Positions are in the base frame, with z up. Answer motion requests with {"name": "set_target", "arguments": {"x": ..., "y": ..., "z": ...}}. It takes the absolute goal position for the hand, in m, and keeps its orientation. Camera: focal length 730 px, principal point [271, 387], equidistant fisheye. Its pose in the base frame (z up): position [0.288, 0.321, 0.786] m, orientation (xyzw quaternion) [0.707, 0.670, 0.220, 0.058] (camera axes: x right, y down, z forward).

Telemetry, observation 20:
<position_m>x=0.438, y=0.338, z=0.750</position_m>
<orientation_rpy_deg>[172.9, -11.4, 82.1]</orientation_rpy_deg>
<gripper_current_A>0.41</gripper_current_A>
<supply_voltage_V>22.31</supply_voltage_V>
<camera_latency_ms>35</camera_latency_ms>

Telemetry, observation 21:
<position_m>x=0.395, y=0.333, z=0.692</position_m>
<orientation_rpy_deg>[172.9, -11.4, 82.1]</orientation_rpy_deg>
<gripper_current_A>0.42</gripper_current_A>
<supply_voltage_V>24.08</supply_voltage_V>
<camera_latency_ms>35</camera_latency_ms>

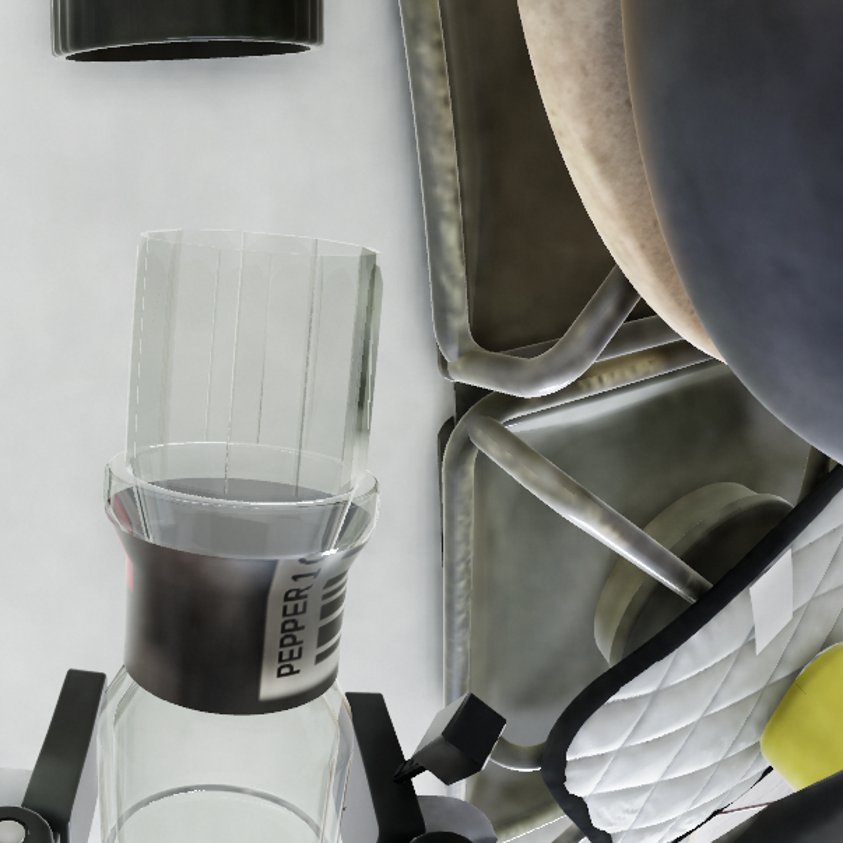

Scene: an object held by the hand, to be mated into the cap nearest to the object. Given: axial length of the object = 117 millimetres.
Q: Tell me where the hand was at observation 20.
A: x=0.438, y=0.338, z=0.750

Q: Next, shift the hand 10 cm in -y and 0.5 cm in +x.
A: {"name": "set_target", "arguments": {"x": 0.400, "y": 0.233, "z": 0.692}}
